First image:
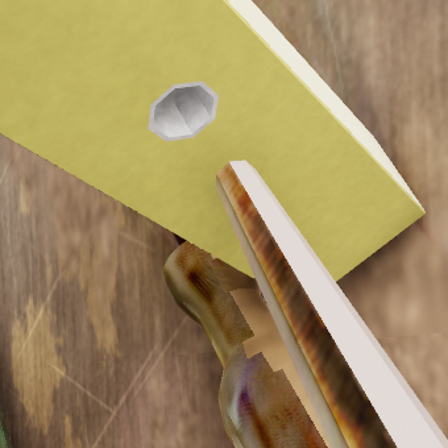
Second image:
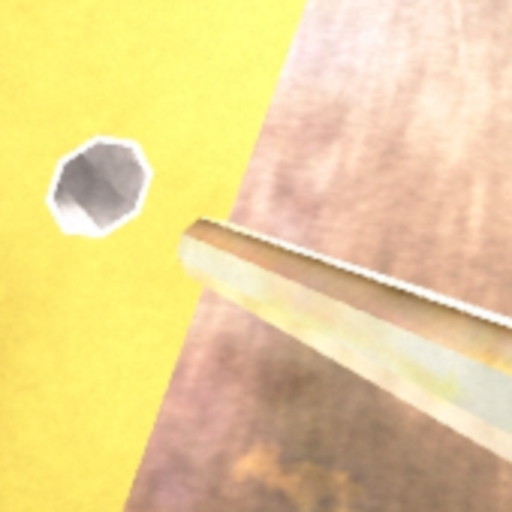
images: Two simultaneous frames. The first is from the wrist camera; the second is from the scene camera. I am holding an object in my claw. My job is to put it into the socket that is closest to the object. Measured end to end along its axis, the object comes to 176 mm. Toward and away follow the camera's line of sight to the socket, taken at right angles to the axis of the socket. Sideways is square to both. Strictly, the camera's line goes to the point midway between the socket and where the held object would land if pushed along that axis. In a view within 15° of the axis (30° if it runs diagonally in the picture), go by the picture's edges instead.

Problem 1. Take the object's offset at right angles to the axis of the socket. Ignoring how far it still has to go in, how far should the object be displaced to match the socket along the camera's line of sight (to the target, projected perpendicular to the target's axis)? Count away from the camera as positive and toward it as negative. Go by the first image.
+2.9 mm
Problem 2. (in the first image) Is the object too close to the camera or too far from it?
Too close
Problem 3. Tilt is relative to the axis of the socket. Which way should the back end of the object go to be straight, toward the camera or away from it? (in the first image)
Away from the camera, by 13.4°.
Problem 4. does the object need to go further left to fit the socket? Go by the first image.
yes
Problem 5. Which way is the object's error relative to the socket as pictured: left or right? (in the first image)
Right
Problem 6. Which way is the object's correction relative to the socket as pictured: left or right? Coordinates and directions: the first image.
Left
